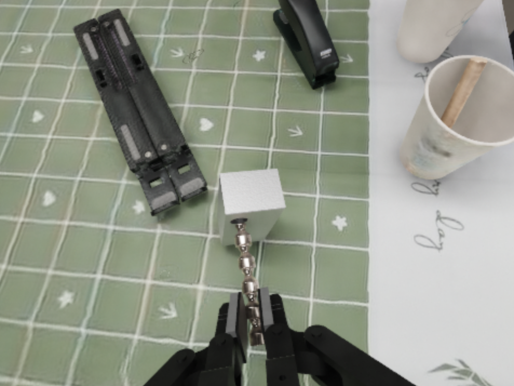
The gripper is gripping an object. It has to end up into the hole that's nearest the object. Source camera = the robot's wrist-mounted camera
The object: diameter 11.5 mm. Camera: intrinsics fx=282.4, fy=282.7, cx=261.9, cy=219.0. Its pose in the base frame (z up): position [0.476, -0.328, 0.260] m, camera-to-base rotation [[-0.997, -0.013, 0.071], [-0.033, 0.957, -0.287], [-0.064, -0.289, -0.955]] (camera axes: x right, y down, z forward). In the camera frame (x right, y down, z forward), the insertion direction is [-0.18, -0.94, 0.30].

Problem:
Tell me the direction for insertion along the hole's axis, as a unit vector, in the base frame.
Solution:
[0.21, -0.98, 0.00]

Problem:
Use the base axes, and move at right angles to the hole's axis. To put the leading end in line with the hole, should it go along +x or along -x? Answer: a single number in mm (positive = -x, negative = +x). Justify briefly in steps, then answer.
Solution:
Move right ≈ -0.6 mm, along [-0.97, -0.21, -0.09]
Move farther from the camera ≈ -4.5 mm, along [0.09, 0.02, -1.00]
x: -0.6 × -0.97 + -4.5 × 0.09 = 0.2 mm
So: -0.2

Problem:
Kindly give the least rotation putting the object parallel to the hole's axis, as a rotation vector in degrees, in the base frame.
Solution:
[0, 0, 0]

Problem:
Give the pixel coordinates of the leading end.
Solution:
(240, 224)

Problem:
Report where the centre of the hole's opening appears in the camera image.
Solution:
(239, 220)

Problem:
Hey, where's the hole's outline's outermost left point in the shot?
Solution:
(230, 222)

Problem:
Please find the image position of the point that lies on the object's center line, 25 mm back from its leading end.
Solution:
(245, 259)

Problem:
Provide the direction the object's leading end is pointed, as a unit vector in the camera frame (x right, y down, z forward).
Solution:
[-0.17, -0.94, 0.30]

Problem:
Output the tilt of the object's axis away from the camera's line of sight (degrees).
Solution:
73

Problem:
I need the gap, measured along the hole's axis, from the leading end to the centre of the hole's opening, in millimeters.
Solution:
1.4

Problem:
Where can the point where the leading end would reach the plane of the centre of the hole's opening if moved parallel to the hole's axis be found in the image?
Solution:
(240, 222)
